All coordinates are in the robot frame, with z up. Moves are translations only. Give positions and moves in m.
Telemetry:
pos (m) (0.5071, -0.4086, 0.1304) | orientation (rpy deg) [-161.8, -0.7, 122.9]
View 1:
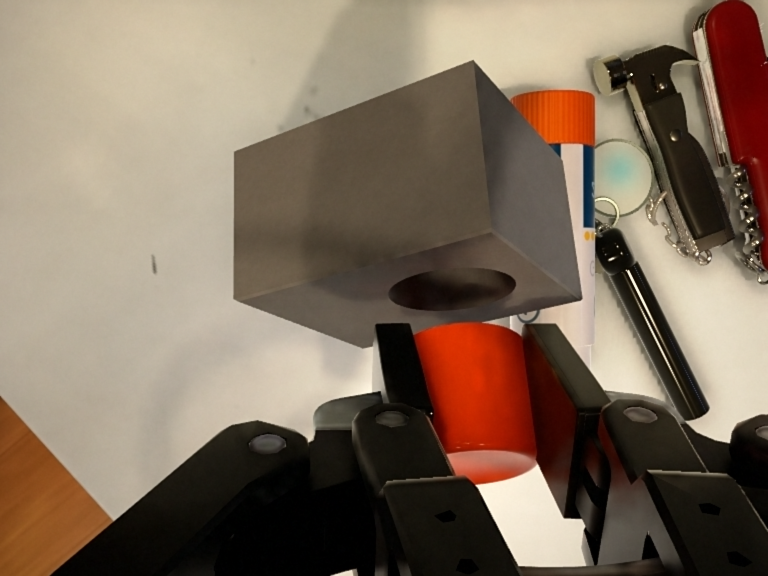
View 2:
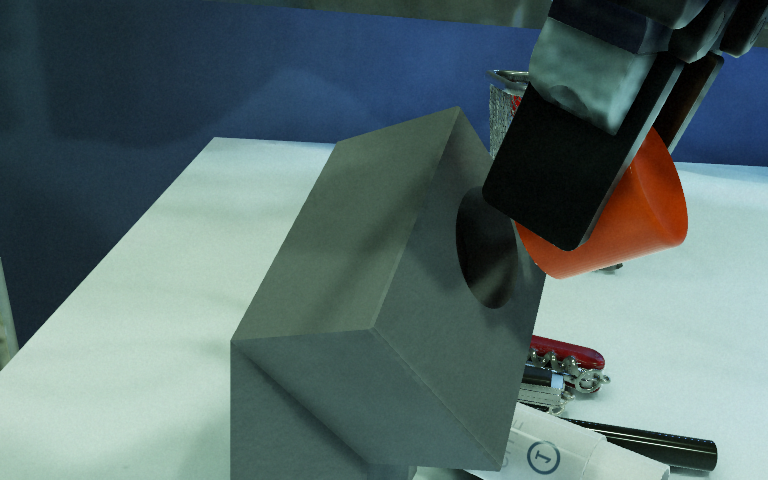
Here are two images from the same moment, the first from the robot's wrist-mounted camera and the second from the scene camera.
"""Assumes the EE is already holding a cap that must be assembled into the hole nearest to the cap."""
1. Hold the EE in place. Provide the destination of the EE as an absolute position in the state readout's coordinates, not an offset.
(0.5071, -0.4086, 0.1304)
